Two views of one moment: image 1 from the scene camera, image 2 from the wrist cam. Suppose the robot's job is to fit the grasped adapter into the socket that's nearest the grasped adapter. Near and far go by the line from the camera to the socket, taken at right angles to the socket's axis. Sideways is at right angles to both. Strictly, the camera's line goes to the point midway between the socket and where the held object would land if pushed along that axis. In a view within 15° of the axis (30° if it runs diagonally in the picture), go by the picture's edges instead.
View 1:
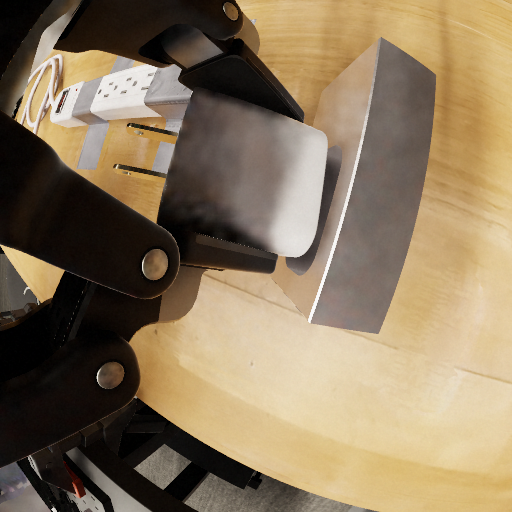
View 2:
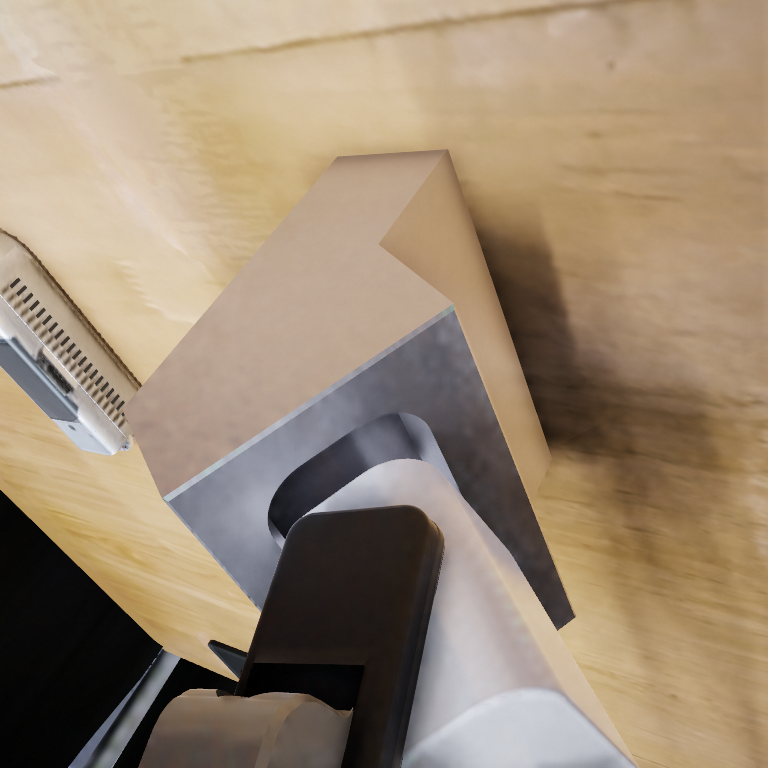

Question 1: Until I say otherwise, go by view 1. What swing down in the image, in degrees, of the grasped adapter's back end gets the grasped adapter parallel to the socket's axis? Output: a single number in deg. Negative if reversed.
-1
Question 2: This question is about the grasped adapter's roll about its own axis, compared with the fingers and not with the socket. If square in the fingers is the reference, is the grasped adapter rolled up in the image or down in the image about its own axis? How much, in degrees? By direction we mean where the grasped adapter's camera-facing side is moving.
up, 1°
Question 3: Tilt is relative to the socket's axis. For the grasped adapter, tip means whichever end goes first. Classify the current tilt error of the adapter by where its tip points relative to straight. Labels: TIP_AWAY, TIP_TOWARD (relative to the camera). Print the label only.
TIP_AWAY
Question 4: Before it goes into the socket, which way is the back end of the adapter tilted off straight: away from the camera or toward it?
The back end is tilted 10° toward the camera.
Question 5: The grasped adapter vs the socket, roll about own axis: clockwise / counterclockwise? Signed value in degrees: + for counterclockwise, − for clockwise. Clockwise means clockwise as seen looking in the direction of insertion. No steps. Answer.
10
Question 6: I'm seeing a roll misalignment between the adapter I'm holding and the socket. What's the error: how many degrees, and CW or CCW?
10° CCW
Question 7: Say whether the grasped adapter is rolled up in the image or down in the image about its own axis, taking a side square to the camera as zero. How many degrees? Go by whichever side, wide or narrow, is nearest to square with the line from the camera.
up, 19°
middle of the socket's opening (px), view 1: (311, 208)
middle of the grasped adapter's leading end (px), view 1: (299, 193)
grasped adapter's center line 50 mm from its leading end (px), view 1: (145, 152)
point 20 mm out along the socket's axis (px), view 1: (254, 190)
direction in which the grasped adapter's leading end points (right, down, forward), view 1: [0.92, 0.18, 0.36]
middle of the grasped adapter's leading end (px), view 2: (405, 560)
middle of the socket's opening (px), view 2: (381, 530)
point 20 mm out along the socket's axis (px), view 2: (444, 613)
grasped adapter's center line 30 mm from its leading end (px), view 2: (477, 718)
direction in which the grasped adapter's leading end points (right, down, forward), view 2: [-0.30, -0.54, 0.79]
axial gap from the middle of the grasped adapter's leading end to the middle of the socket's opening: 5.0 mm
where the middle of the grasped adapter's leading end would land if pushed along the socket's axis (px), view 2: (391, 541)
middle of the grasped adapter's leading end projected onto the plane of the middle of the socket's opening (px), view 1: (313, 198)
